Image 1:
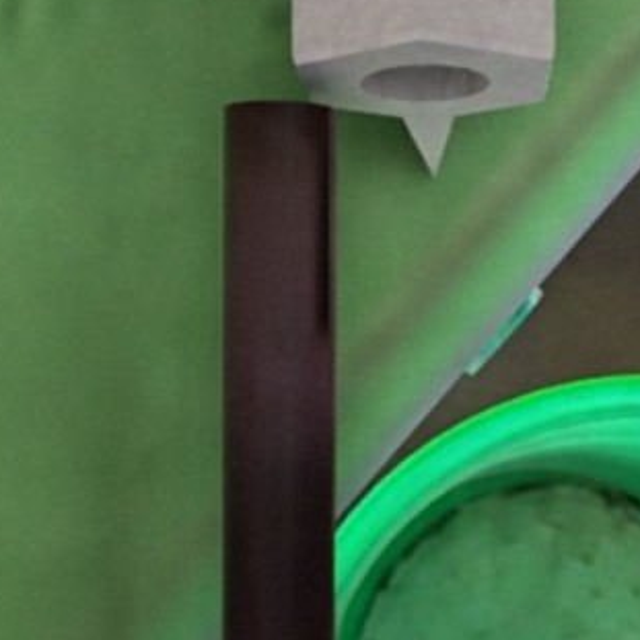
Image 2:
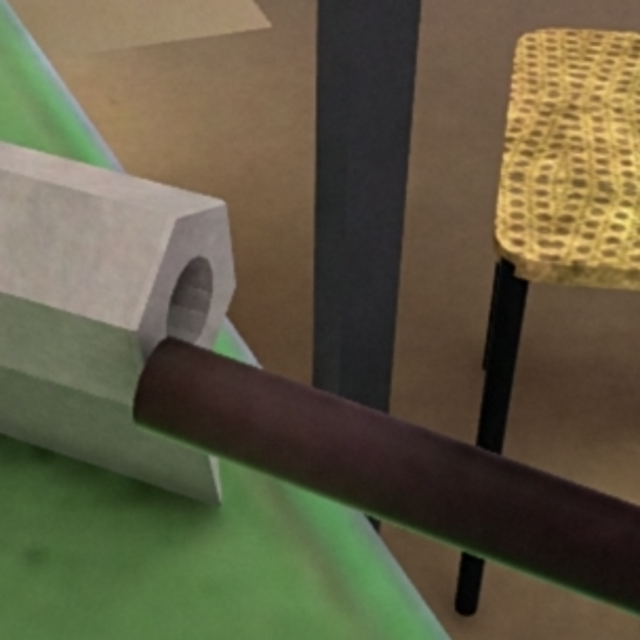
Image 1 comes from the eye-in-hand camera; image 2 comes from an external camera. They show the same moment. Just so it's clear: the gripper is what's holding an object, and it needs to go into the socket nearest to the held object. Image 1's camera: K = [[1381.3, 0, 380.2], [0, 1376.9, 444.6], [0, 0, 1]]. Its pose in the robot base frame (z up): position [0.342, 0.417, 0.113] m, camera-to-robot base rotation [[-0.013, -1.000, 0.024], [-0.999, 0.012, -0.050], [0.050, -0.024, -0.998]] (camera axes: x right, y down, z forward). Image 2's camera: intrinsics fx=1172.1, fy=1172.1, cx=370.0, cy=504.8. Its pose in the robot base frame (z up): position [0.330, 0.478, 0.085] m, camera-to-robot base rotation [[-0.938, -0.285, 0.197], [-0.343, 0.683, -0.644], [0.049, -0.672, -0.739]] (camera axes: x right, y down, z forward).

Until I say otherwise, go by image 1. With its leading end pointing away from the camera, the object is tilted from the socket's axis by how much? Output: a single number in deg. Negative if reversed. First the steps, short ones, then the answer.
Leading end at (279, 110)
30 mm back along its center line: (278, 566)
If it were straight, that would be at (278, 570)
The difference has a component of 3.1 px further from the camera
At about 1.29 px/mm, that's 3.1 / 1.29 = 2.4 mm
Its rear end leans asin(2.4 / 30) = 5° that way, so its leading end points nearer to the camera
Answer: -5
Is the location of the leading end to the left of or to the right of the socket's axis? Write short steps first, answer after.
Leading end at (279, 110), socket at (425, 83)
Gap along the axis ≈ 1.9 mm
Pushed straight in, it lands at (279, 81)
Its miss has a component of 146.0 px to the left
Scale that way ≈ 15.3 px/mm
Offset = 146.0 / 15.3 = 9.5 mm
Answer: left
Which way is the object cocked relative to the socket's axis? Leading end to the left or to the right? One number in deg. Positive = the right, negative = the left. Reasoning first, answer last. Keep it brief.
Leading end at (279, 110)
30 mm back along its center line: (278, 566)
If it were straight, that would be at (278, 570)
The difference has a component of 2.0 px to the left
At about 15.29 px/mm, that's 2.0 / 15.29 = 0.1 mm
Its rear end leans asin(0.1 / 30) = 0° that way
Answer: 0
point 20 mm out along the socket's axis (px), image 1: (425, 387)
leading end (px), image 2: (156, 382)
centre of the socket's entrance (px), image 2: (190, 306)
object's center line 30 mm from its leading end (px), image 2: (522, 518)
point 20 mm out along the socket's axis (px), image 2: (417, 371)
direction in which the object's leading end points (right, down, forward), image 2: [-0.93, -0.35, 0.15]
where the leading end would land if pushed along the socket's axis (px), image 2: (134, 375)
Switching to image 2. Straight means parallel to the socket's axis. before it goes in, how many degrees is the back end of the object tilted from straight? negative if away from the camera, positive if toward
-3°
